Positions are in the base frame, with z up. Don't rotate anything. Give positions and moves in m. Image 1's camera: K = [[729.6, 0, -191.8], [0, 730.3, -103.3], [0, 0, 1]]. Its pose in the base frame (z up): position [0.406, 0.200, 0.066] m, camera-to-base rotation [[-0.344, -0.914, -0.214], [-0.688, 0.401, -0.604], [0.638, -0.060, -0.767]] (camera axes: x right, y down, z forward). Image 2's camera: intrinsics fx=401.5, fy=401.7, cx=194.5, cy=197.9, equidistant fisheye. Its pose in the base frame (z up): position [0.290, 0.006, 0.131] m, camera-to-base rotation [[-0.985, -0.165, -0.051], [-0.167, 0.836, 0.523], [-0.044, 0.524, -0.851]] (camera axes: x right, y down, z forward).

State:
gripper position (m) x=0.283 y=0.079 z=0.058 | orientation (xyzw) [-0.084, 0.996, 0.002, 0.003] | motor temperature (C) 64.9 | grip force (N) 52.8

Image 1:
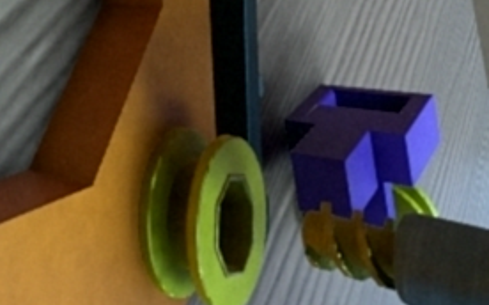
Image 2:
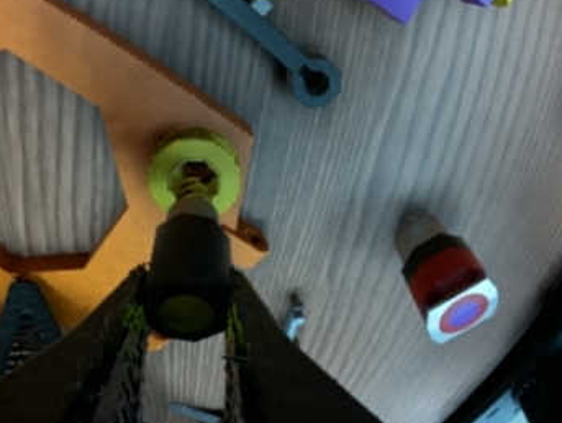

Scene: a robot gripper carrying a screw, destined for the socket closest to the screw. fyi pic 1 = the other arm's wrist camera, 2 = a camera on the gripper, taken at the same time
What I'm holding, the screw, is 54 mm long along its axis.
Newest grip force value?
52.8 N
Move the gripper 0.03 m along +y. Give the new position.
x=0.283 y=0.109 z=0.058
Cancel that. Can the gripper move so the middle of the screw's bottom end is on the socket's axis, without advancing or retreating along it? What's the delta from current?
x=0.000 y=0.003 z=0.000
